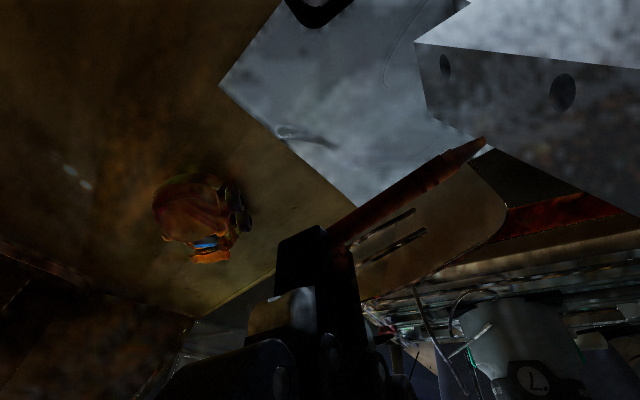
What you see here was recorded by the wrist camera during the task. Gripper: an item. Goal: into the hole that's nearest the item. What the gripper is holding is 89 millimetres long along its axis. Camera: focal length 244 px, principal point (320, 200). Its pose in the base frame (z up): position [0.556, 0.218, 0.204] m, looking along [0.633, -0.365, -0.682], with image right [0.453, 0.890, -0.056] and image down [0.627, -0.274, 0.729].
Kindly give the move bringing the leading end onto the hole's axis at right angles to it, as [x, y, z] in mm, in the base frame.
[0.3, -0.1, -0.2]
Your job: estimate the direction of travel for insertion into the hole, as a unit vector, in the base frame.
[0.00, 0.93, -0.37]
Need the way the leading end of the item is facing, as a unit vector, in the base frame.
[-0.16, 0.95, -0.27]
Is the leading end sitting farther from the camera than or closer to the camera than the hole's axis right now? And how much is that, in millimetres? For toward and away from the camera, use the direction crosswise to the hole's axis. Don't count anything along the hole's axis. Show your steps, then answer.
Leading end at (484, 140), hole at (561, 93)
Gap along the axis ≈ 28.6 mm
Pushed straight in, it lands at (562, 93)
Its miss has a component of 1.1 px closer to the camera
Scale that way ≈ 2.94 px/mm
Offset = 1.1 / 2.94 = 0.4 mm
So: 0.4 mm closer
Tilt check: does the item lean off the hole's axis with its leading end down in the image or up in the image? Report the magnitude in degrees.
2° up
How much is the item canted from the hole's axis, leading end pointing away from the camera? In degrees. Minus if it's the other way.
-11
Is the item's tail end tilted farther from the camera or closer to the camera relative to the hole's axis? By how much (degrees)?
11° farther
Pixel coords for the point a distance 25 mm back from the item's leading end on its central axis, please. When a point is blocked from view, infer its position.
(419, 182)
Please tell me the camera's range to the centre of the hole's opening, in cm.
11.9 cm
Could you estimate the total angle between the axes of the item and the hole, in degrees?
11
